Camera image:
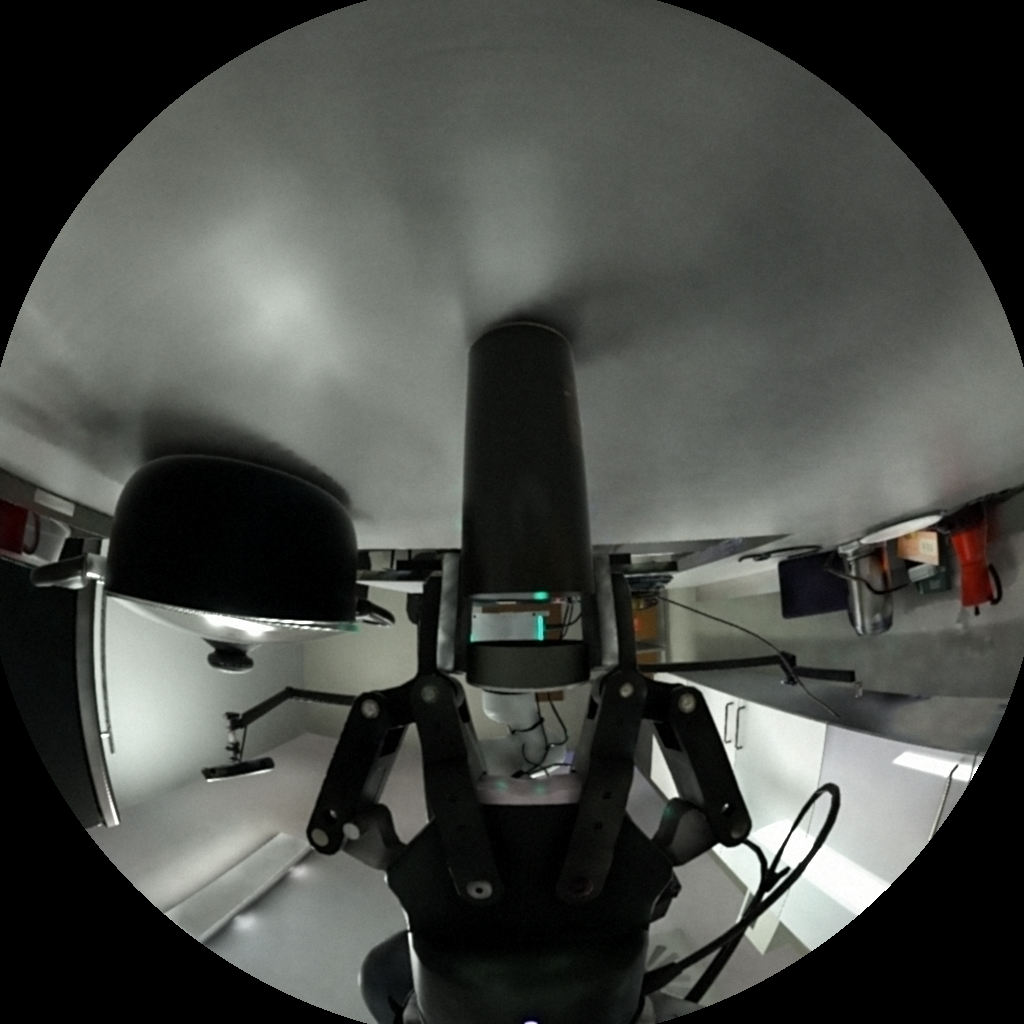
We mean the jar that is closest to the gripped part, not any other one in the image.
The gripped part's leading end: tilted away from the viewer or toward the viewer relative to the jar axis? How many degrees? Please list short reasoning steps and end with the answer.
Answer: If it were straight, the gripped part would be seen about 95° from end-on
It's seen about 94° from end-on
Its rear end leans 95 - 94 = 1° toward the viewer, so its leading end points away from the viewer
Final answer: away, 1°
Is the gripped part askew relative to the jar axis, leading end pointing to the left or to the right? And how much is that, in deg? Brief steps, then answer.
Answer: Leading end at (527, 642)
10 mm back along its center line: (527, 672)
If it were straight, that would be at (528, 672)
The difference has a component of 0.3 px to the left
At about 3.09 px/mm, that's 0.3 / 3.09 = 0.1 mm
Its rear end leans asin(0.1 / 10) = 1° that way, so its leading end points to the right
Final answer: right, 1°
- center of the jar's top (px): (527, 596)
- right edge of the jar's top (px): (594, 594)
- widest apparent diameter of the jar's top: 134 px
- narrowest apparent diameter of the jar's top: 6 px
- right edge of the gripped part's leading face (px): (589, 640)
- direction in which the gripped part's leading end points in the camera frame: [-0.01, -0.96, 0.29]
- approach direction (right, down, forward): [-0.02, -0.96, 0.27]
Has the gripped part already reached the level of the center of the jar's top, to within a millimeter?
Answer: no
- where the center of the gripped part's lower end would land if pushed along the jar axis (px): (526, 597)
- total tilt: 1°
